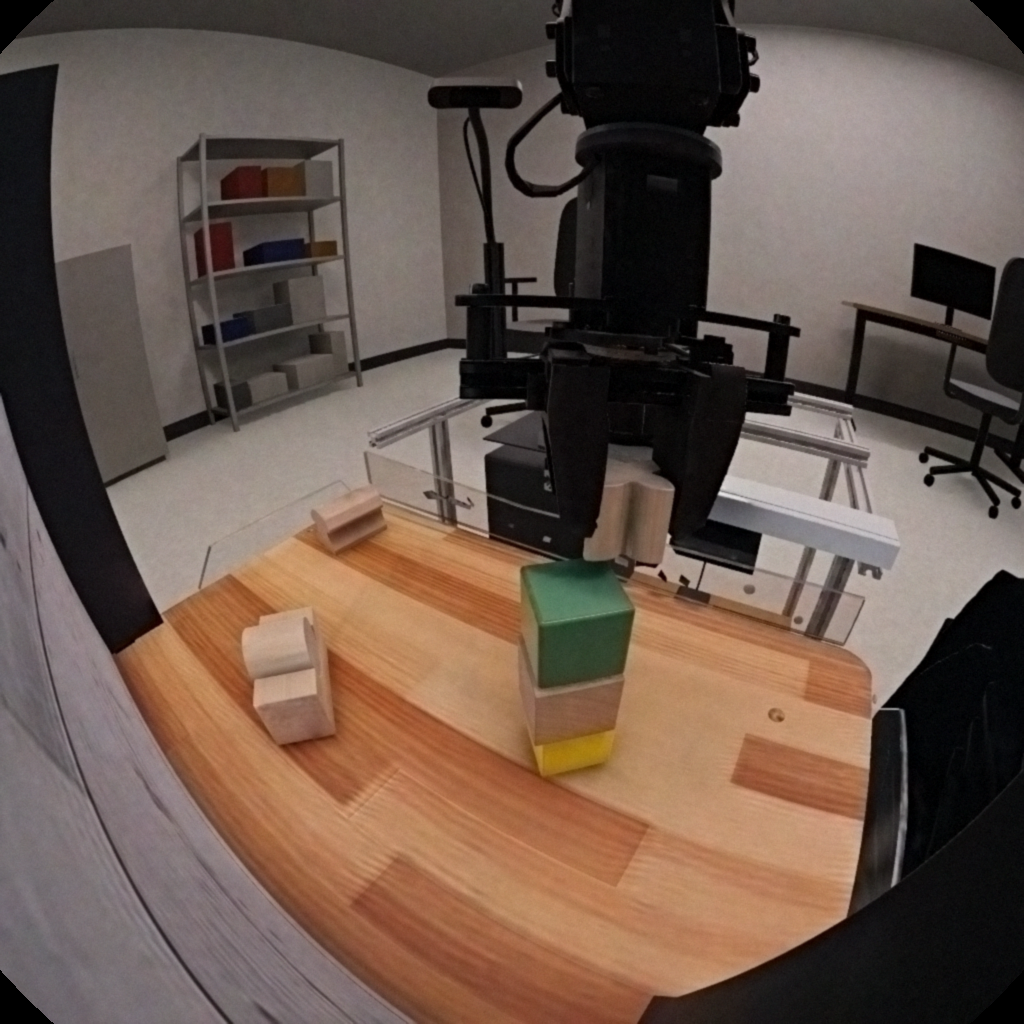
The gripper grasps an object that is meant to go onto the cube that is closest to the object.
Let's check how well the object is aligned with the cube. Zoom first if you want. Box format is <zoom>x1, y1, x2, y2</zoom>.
<zoom>440, 460, 730, 750</zoom>
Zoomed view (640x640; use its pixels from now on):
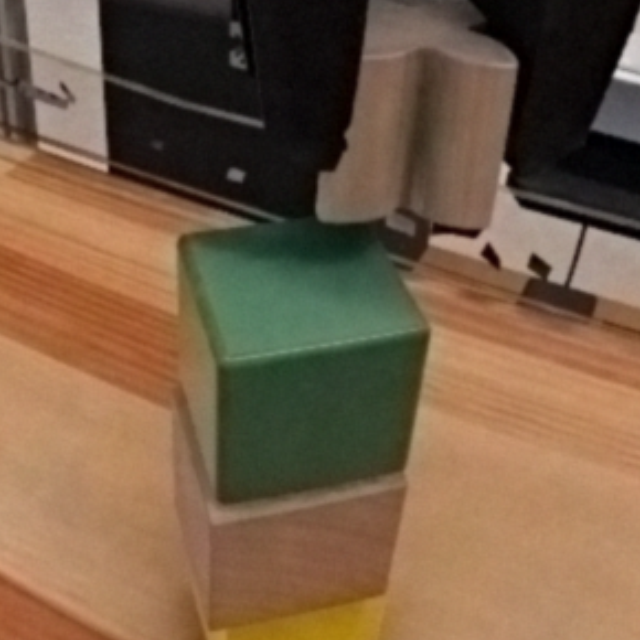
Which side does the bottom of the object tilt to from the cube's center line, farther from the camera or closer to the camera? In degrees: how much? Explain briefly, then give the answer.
Bottom at (399, 184)
20 mm back along its center line: (414, 55)
If it were straight, that would be at (411, 58)
The difference has a component of 3.5 px farther from the camera
At about 3.17 px/mm, that's 3.5 / 3.17 = 1.1 mm
Its back end leans asin(1.1 / 20) = 3° that way, so its bottom points closer to the camera
Final answer: 3 deg closer
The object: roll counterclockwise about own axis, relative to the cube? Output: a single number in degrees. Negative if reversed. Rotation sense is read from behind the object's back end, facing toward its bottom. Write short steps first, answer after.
Across its bottom, its midline runs from (314, 179) to (482, 187)
Matched to the cube, that would run from (318, 191) to (475, 176)
So it's rolled about 16° clockwise
Final answer: -16
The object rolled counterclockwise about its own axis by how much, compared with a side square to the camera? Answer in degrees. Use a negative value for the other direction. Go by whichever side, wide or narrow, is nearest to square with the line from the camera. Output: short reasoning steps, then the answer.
Across its bottom, its midline runs from (314, 179) to (482, 187)
Square to the camera, that would run from (315, 173) to (483, 194)
So it's rolled about 9° counterclockwise
Final answer: 9
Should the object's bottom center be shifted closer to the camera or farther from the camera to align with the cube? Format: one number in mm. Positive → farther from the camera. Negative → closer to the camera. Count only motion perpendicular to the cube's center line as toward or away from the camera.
-15.3
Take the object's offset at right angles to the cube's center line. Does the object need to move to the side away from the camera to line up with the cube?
No
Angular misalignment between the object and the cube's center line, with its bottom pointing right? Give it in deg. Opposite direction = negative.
-1
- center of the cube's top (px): (298, 277)
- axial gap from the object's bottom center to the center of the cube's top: 6.6 mm
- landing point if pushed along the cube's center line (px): (395, 221)
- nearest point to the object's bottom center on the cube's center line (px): (300, 238)
